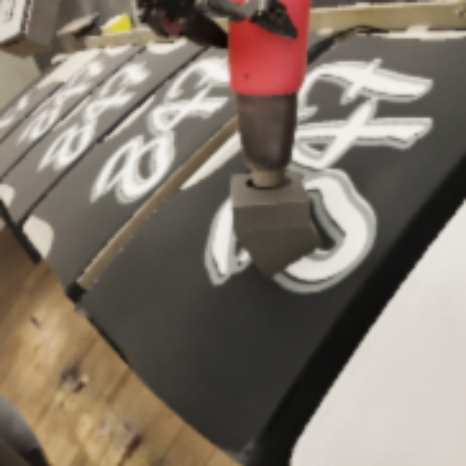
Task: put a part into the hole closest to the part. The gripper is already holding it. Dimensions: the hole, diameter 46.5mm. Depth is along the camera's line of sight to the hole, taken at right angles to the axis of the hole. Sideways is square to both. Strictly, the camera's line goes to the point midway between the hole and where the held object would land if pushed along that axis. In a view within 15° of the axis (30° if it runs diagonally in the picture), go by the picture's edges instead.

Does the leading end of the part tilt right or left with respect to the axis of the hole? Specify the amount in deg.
right, 1°
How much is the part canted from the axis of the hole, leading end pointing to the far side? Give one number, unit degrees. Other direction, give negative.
1
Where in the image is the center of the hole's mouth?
(268, 181)
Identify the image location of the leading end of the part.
(269, 181)
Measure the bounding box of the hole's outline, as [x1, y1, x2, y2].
[245, 175, 292, 189]
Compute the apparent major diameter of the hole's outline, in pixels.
47 px
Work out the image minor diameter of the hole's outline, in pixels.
14 px
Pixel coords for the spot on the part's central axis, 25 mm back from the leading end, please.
(268, 153)
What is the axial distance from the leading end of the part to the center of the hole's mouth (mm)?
3.9 mm
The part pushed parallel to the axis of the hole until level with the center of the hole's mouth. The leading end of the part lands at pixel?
(269, 186)
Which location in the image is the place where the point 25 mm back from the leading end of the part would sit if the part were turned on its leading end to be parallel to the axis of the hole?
(268, 153)
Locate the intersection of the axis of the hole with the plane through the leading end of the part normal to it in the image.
(268, 177)
